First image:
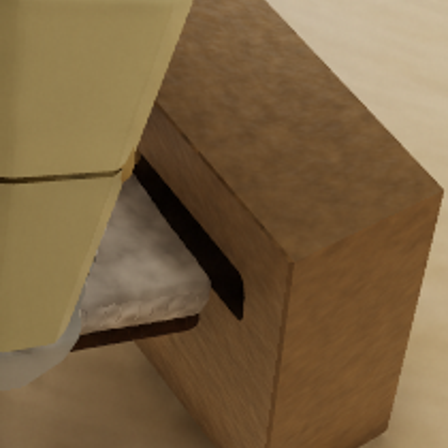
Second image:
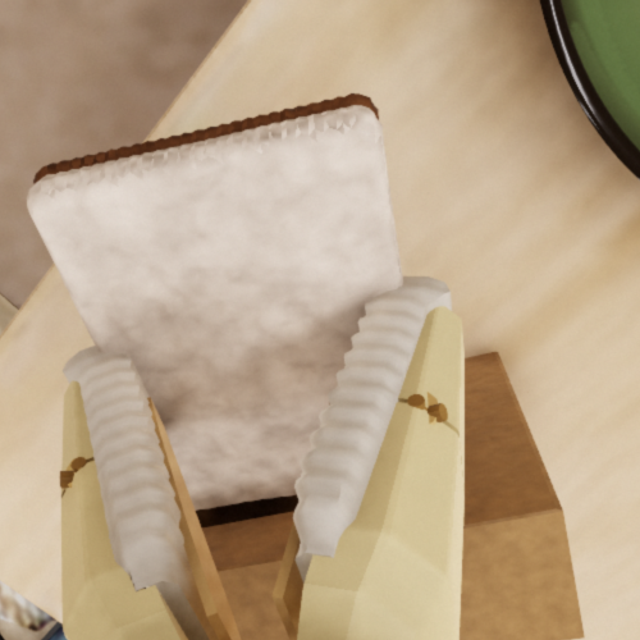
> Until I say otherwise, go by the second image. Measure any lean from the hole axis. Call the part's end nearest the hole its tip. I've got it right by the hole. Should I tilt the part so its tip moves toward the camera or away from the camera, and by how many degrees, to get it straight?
Tip toward the camera, 21°

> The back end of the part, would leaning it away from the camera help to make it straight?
Yes

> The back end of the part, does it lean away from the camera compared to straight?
No

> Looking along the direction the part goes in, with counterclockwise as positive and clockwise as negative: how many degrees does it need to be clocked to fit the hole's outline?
-2°
